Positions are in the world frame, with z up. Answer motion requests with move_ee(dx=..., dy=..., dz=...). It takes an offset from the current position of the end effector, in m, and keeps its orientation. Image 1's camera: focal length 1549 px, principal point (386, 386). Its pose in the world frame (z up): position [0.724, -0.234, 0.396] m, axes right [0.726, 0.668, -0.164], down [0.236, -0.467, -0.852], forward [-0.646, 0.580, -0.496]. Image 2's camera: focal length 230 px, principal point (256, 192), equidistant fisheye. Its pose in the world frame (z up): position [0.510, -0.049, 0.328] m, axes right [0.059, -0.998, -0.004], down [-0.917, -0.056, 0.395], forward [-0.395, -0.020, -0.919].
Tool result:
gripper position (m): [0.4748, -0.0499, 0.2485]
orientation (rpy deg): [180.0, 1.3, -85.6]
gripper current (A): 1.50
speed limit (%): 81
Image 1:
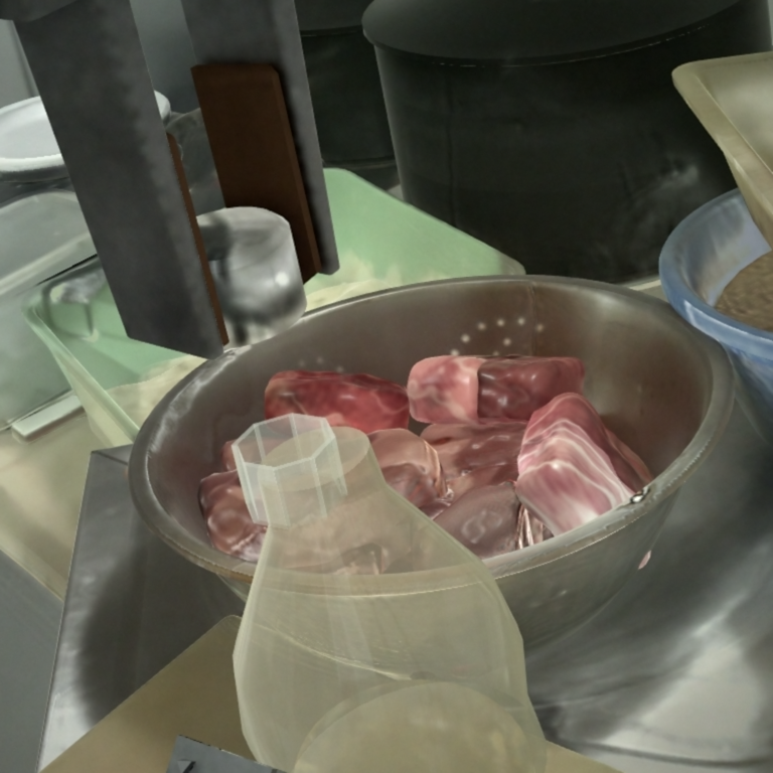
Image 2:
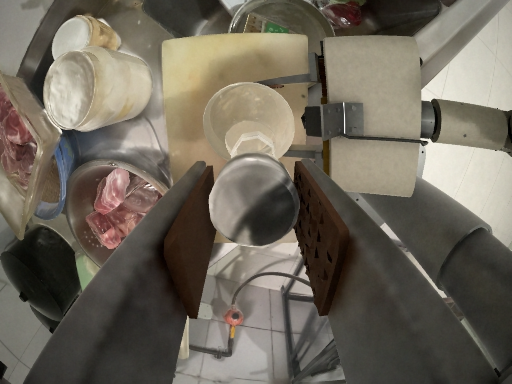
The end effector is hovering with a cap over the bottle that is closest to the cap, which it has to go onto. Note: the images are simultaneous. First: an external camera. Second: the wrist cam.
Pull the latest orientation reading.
[180.0, 1.3, -85.6]

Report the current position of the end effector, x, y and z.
[0.4748, -0.0499, 0.2485]

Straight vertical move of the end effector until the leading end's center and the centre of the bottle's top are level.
move_ee(dx=0.0000, dy=0.0000, dz=-0.0327)

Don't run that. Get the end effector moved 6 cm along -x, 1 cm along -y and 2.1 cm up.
move_ee(dx=-0.0600, dy=-0.0100, dz=0.0210)
